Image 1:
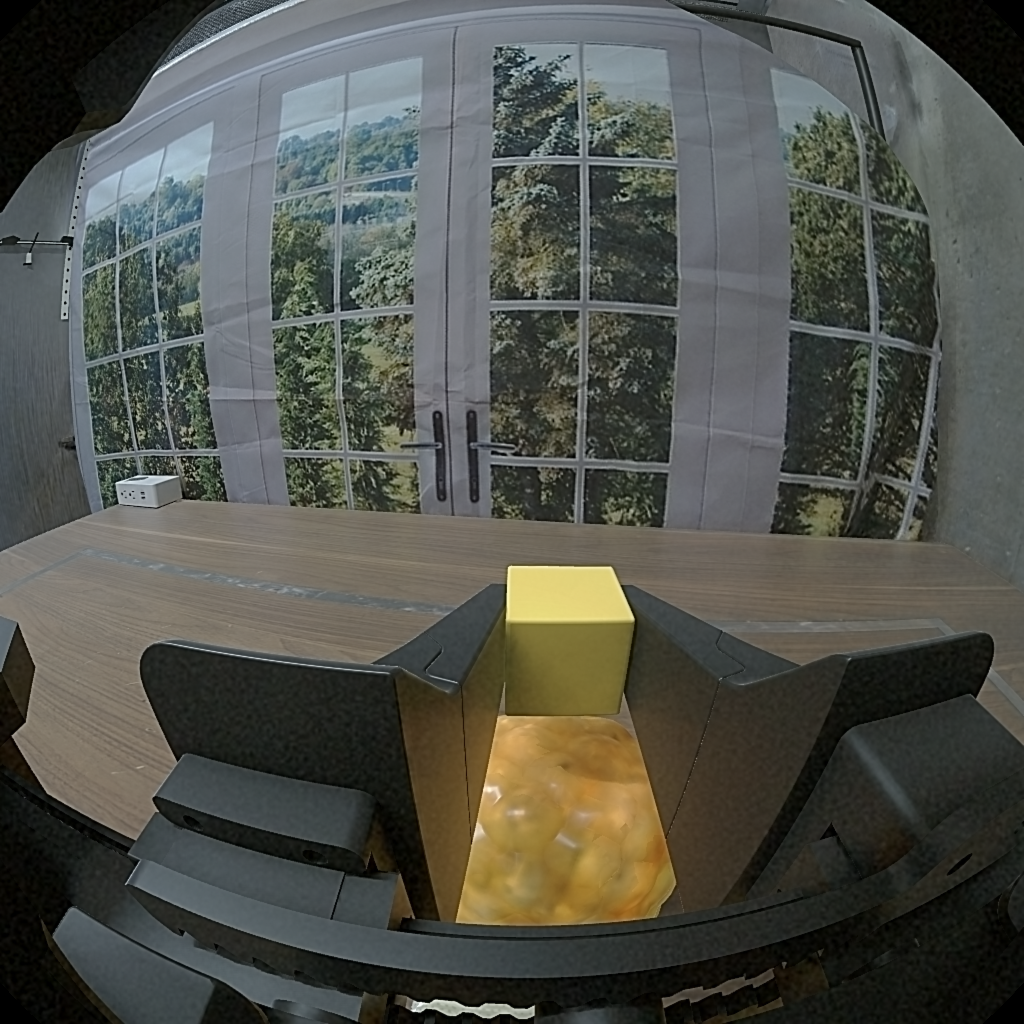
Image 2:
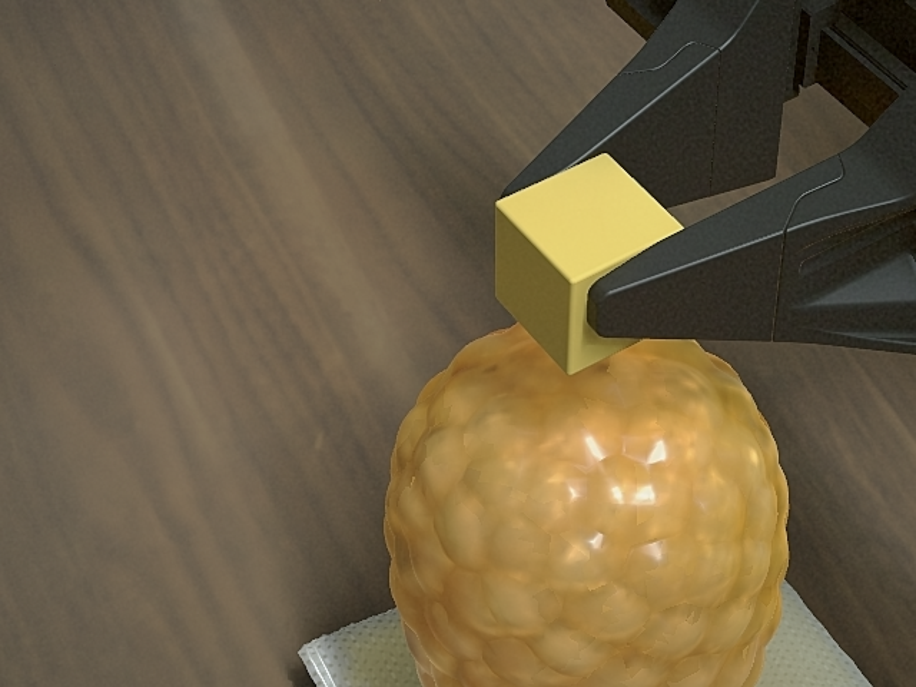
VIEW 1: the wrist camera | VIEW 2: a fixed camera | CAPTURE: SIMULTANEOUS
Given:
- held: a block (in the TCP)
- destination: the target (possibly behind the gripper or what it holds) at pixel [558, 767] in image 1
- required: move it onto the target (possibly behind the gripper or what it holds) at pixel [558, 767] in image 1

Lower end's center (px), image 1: x=558, y=682
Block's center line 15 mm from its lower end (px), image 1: x=563, y=628
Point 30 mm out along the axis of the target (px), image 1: x=566, y=672
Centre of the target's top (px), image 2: x=610, y=371
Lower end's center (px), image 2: x=585, y=310
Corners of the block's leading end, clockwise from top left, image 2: x=493, y=297, x=601, y=246, x=678, y=324, x=568, y=378
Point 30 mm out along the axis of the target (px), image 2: x=614, y=264
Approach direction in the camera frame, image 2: [0.03, 0.67, 0.74]
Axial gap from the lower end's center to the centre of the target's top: 22 mm
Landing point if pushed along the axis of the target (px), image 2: x=583, y=388
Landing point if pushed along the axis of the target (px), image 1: x=554, y=748
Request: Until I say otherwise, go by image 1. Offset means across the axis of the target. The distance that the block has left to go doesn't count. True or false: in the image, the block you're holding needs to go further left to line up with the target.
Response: False
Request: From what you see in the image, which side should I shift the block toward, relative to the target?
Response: The right
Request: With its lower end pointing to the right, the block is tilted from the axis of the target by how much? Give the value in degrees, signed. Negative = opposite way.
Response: -1
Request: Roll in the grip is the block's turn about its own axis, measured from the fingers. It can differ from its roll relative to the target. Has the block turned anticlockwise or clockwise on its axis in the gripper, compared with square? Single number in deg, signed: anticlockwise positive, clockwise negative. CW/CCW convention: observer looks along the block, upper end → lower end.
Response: 1
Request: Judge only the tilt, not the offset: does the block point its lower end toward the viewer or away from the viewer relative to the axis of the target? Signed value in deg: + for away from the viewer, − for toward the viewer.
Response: 1
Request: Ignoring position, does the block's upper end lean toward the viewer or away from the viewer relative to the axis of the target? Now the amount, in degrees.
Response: 1° toward
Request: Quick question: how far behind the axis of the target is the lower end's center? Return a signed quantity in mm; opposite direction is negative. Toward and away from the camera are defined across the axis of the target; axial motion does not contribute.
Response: 7
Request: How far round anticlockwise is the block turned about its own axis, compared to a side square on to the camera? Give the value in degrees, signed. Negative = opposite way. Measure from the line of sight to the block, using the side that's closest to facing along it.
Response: 7
